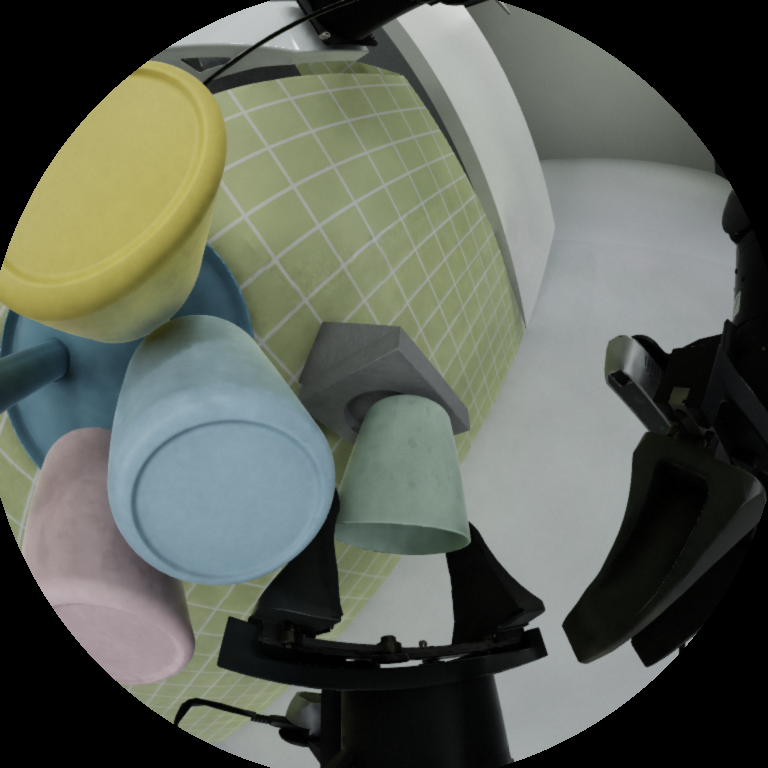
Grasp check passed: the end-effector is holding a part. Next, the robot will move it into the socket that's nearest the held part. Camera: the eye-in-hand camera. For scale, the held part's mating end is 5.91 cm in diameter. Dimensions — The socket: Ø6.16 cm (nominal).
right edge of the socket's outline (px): [430, 423]
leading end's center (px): [407, 420]
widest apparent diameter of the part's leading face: 80 px
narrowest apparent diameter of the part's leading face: 49 px
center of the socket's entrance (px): [386, 419]
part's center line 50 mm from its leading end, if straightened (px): [403, 488]

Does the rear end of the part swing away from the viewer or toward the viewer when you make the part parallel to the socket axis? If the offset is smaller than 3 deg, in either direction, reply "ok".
ok

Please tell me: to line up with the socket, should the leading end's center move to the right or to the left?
left
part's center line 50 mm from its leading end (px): [402, 488]
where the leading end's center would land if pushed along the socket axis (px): [407, 415]
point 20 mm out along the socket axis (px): [383, 444]

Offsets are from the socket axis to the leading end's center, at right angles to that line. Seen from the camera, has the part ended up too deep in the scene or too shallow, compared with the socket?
Too shallow

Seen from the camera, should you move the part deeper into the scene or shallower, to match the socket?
Deeper
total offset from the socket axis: 16 mm
